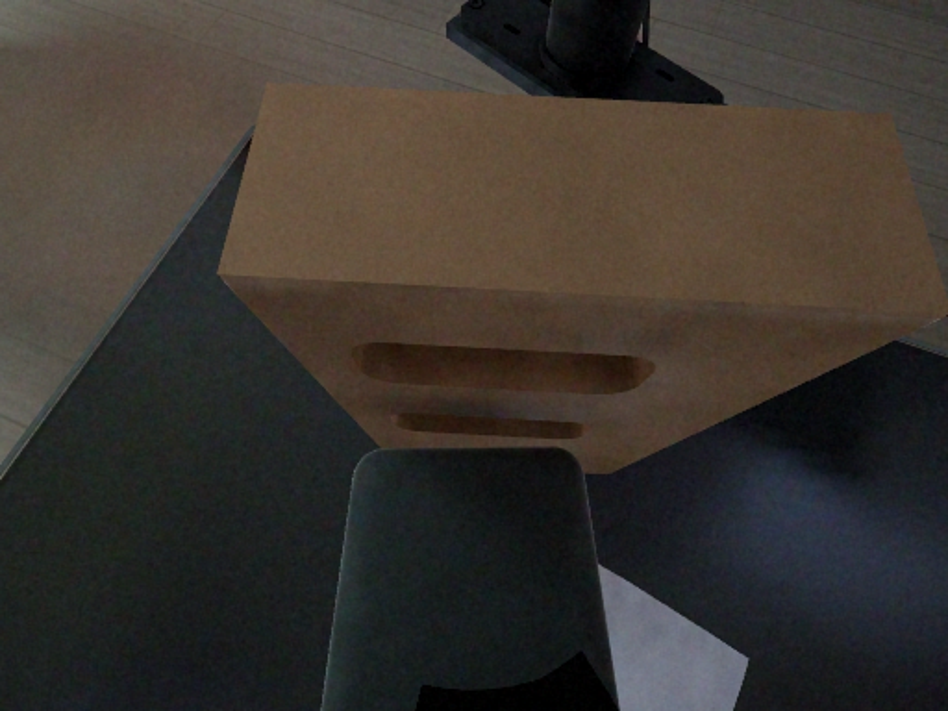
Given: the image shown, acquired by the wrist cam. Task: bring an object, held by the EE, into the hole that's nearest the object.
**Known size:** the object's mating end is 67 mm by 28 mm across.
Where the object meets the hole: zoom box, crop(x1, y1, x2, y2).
crop(230, 201, 740, 711)
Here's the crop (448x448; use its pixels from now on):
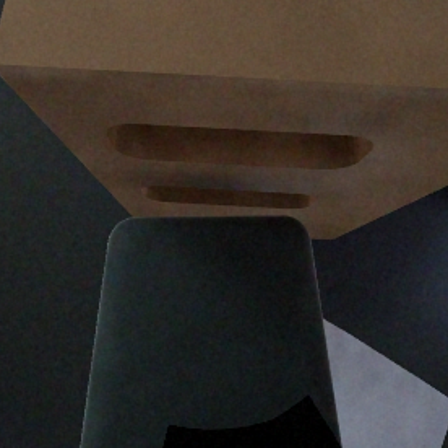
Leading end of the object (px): (209, 224)
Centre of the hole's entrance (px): (228, 198)
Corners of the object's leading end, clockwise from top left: (121, 212), (297, 211), (288, 235), (130, 237)
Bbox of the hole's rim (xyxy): [137, 184, 322, 210]
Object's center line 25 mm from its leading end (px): (210, 297)
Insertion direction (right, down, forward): [0.05, -0.94, 0.35]
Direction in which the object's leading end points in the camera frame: [-0.01, -0.80, 0.59]
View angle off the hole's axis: 78°
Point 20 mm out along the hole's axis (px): (226, 249)
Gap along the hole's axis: 13.8 mm
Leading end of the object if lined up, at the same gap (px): (226, 233)
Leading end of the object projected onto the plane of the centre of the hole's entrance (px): (211, 186)
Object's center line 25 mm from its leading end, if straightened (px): (205, 300)
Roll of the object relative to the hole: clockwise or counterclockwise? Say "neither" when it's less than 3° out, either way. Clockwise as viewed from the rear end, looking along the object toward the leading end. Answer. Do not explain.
neither
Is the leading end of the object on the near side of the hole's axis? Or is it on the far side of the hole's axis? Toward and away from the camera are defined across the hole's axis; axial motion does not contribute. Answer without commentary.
Near side
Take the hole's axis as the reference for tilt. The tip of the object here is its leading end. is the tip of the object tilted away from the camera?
yes
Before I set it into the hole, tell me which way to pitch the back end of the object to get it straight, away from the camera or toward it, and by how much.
Away from the camera by 16°
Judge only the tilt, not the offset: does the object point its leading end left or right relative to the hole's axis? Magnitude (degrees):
4° left
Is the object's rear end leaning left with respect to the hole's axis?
No
